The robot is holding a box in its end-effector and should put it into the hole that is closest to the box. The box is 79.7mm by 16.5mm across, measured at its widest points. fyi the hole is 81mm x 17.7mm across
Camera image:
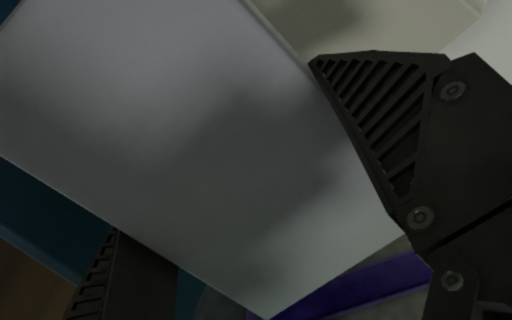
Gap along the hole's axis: 18 mm
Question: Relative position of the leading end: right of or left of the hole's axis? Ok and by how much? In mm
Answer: Right, 1 mm
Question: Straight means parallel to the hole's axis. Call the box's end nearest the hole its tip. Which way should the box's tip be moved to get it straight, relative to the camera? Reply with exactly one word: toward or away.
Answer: toward
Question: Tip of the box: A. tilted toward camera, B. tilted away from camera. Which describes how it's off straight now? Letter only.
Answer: B
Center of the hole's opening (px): (352, 289)
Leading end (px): (340, 258)
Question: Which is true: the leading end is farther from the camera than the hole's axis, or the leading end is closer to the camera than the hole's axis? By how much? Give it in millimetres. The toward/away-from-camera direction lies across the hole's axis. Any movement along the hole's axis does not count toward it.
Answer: 0 mm
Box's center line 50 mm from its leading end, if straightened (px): (293, 158)
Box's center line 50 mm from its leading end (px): (255, 189)
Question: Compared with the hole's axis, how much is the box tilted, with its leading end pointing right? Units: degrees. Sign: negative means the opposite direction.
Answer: 19
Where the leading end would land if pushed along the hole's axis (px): (354, 288)
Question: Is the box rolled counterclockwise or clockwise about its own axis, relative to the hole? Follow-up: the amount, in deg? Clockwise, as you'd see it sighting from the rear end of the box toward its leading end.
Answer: Counterclockwise, 1°
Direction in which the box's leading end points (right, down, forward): [0.66, 0.58, 0.47]
